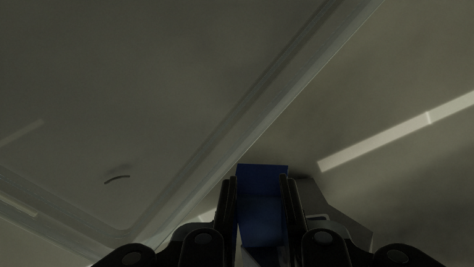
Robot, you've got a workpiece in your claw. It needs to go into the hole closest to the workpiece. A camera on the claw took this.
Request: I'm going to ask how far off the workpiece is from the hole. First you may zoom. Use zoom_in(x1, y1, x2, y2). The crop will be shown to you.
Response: zoom_in(170, 17, 420, 267)
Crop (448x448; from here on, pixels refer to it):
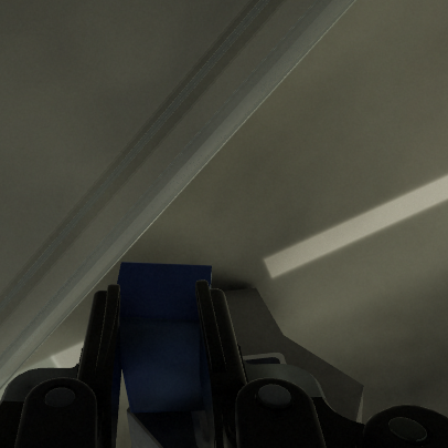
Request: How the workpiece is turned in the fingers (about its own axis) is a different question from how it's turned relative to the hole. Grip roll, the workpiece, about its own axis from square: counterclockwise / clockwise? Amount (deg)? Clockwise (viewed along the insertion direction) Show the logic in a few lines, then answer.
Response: Across its leading end, its midline runs from (133, 381) to (210, 380)
Square in the fingers, that would run from (133, 383) to (210, 379)
So it's rolled about 2° clockwise
Final answer: 2° clockwise
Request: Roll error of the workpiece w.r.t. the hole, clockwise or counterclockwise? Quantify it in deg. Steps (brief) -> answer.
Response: Across its leading end, its midline runs from (133, 381) to (210, 380)
Matched to the hole, that would run from (133, 384) to (209, 377)
So it's rolled about 6° clockwise
Final answer: 6° clockwise
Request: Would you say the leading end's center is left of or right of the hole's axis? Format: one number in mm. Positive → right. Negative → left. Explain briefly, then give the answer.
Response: Leading end at (171, 381), hole at (243, 396)
Gap along the axis ≈ 2.5 mm
Pushed straight in, it lands at (172, 388)
Its miss has a component of 70.9 px left
Scale that way ≈ 3.89 px/mm
Offset = 70.9 / 3.89 = 18.2 mm
Final answer: -18.2
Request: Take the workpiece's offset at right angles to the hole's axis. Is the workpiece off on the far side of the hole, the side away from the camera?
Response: Yes
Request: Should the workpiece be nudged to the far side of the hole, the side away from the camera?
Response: No
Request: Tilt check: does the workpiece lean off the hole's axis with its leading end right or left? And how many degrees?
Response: 1° left
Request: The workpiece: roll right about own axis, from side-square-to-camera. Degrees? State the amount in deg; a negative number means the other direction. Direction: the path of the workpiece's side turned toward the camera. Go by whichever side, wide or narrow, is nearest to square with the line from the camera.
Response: -4
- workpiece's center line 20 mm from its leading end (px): (166, 317)
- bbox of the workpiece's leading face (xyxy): [129, 351, 212, 415]
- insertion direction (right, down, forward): [0.12, 0.91, 0.39]
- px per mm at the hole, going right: 4.0
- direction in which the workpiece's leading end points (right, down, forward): [0.10, 0.92, 0.38]
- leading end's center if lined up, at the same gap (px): (243, 388)
